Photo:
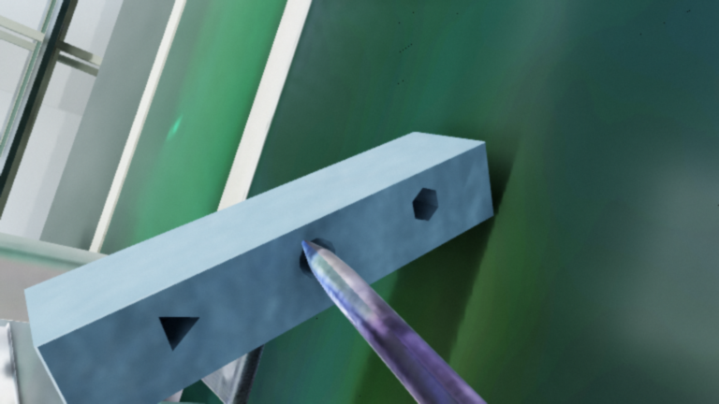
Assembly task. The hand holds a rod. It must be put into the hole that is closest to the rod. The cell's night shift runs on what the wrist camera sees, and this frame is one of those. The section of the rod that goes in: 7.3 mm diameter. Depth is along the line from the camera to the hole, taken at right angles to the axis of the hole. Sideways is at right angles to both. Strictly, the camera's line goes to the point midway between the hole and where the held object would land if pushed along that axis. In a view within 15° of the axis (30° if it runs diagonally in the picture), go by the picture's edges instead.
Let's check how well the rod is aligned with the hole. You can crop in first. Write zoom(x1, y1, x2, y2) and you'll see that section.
zoom(230, 160, 380, 310)
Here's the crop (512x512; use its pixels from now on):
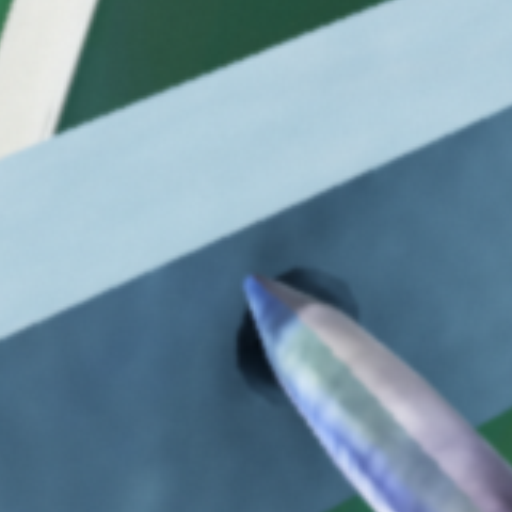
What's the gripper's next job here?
Swing the rod's back end 10 degrees toward the top of the picture and 2 degrees away from the viewer, pivoting on its leading end. Move the rod 2 mm toward the bottom of the picture and 8 mm away from the viewer. Then slide it straight in.
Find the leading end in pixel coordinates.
[254, 284]
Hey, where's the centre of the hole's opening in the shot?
[299, 336]
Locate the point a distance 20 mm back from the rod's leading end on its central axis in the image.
[353, 392]
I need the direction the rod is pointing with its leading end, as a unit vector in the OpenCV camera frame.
[-0.45, -0.33, 0.83]
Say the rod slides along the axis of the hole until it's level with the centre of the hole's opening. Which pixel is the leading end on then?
[240, 276]
